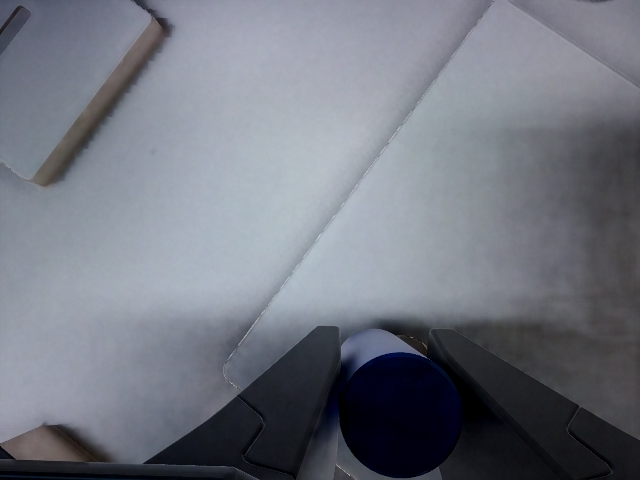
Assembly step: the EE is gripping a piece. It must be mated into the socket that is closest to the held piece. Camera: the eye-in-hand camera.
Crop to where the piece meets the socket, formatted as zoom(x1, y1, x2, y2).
zoom(260, 230, 490, 460)
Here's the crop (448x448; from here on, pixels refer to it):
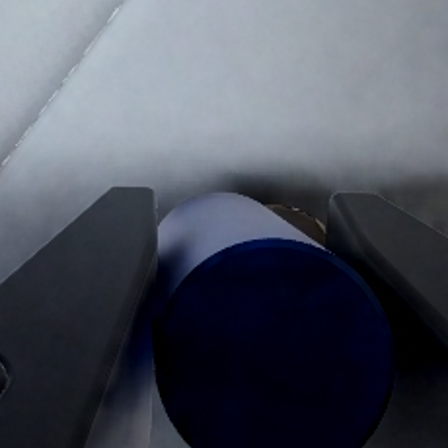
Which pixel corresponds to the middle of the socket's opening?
(272, 282)
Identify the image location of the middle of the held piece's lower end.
(220, 266)
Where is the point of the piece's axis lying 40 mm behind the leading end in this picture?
(258, 332)
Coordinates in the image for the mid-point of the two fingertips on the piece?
(222, 245)
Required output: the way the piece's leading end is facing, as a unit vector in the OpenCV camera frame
[0.02, 0.08, 1.00]
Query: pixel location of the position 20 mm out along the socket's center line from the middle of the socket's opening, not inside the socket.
(287, 313)
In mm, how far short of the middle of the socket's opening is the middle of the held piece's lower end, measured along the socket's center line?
Hard to tell when looking along the axis: roughly 0 to 5 mm. A side view would help.
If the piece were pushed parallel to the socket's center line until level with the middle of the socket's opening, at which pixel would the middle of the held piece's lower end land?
(220, 264)
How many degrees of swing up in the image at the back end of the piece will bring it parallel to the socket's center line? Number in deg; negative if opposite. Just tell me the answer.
0
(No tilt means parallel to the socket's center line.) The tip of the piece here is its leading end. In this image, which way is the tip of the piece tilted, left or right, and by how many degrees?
Left, 3 degrees
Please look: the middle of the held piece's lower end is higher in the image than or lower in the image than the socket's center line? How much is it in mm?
higher, 2.0 mm
